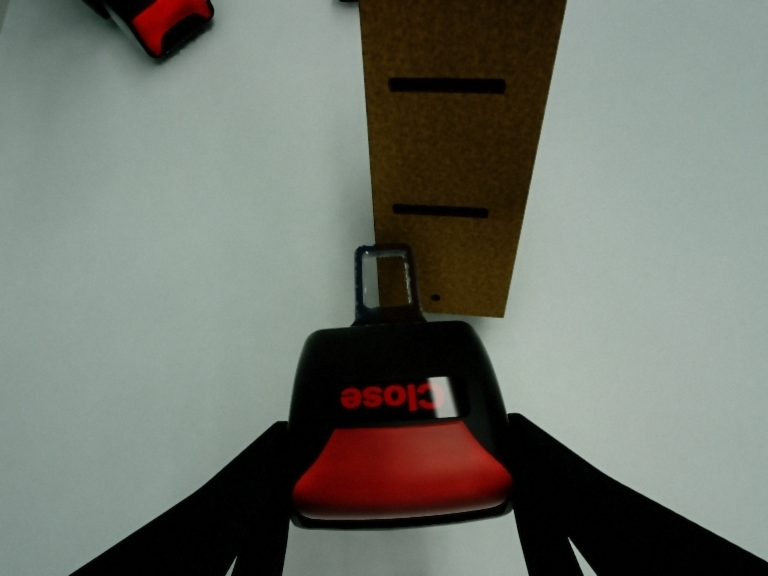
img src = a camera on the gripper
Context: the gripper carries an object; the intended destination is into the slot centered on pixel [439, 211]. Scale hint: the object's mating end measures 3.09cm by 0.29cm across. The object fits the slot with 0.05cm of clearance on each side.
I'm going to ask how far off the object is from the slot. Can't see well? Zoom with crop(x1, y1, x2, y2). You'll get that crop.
crop(90, 126, 540, 576)
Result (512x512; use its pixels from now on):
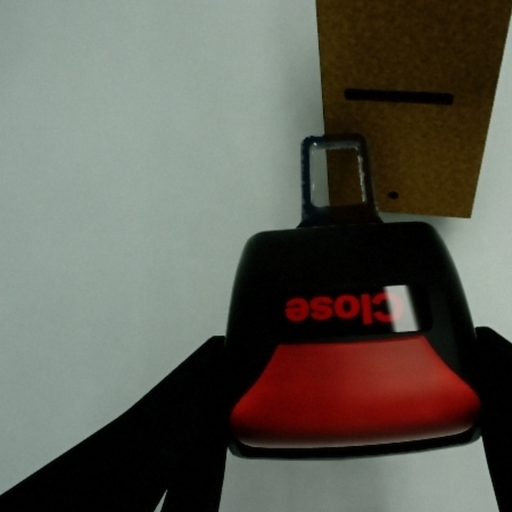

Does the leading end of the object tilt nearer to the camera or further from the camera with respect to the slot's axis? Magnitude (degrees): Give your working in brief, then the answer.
If it were straight, the object would be seen about 41° from end-on
It's seen about 42° from end-on
Its tail end leans 42 - 41 = 1° further from the camera, so its leading end points nearer to the camera
So: 1° nearer

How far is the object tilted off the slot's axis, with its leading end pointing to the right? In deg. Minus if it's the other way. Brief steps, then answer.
Leading end at (333, 135)
50 mm back along its center line: (344, 278)
If it were straight, that would be at (303, 273)
The difference has a component of 41.0 px to the right
At about 4.28 px/mm, that's 41.0 / 4.28 = 9.6 mm
Its tail end leans asin(9.6 / 50) = 11° that way, so its leading end points to the left
So: -11

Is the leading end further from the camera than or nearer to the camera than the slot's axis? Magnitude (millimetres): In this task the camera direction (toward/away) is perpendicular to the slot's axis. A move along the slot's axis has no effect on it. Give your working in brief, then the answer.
Leading end at (333, 135), slot at (398, 96)
Gap along the axis ≈ 10.1 mm
Pushed straight in, it lands at (338, 115)
Its miss has a component of 27.5 px further from the camera
Scale that way ≈ 2.67 px/mm
Offset = 27.5 / 2.67 = 10.3 mm
So: 10.3 mm further
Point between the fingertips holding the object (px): (350, 354)
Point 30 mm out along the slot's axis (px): (391, 165)
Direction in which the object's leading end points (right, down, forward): [-0.05, -0.73, 0.68]
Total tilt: 11°
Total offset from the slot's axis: 19.8 mm
